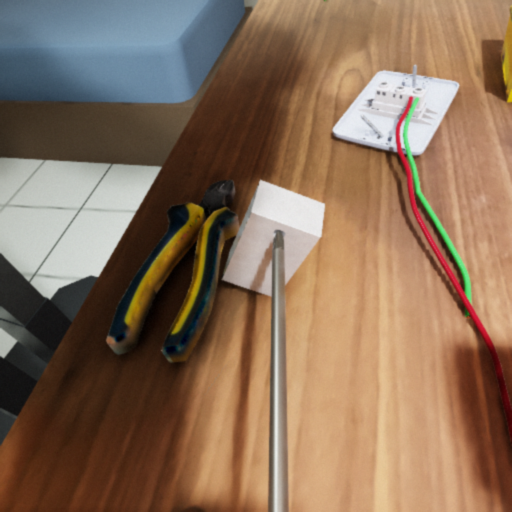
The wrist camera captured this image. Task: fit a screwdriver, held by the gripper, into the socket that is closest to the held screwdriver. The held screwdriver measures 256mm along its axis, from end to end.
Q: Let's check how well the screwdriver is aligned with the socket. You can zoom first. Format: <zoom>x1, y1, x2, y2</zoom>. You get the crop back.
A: <zoom>220, 190, 320, 290</zoom>
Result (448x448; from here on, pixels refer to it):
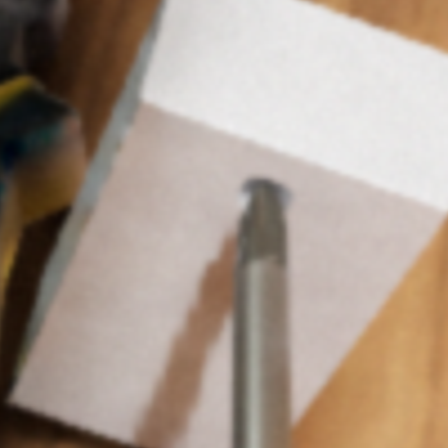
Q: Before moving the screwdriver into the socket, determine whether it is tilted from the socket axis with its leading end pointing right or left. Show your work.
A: Leading end at x=262, y=186
30 mm back along its center line: x=261, y=386
If it were straight, that would be at x=216, y=404
The difference has a component of 39.7 px right
At about 9.98 px/mm, that's 39.7 / 9.98 = 4.0 mm
Its back end leans asin(4.0 / 30) = 8° that way, so its leading end points left
Answer: left
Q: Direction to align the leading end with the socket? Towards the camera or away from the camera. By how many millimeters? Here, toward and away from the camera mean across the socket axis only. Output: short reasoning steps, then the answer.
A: Leading end at x=262, y=186, socket at x=265, y=197
Gap along the axis ≈ 3.1 mm
Pushed straight in, it lands at x=266, y=166
Its miss has a component of 30.4 px towards the camera
Scale that way ≈ 5.84 px/mm
Offset = 30.4 / 5.84 = 5.2 mm
Answer: away, 5.2 mm
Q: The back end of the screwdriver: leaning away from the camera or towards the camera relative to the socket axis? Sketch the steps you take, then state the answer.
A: If it were straight, the screwdriver would be seen about 48° from end-on
It's seen about 41° from end-on
Its back end leans 48 - 41 = 7° towards the camera, so its leading end points away from the camera
Answer: towards
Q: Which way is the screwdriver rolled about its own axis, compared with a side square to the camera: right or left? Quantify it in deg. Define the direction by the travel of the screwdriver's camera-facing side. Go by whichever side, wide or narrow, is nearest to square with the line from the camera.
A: Can't tell exactly from this view: somewhere between 7 degrees right and 42 degrees right. A closer look or another angle would help.
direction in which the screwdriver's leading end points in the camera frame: [0.04, -0.71, 0.71]
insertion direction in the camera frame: [0.19, -0.77, 0.60]
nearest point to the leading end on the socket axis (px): x=260, y=217
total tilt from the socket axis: 11 degrees
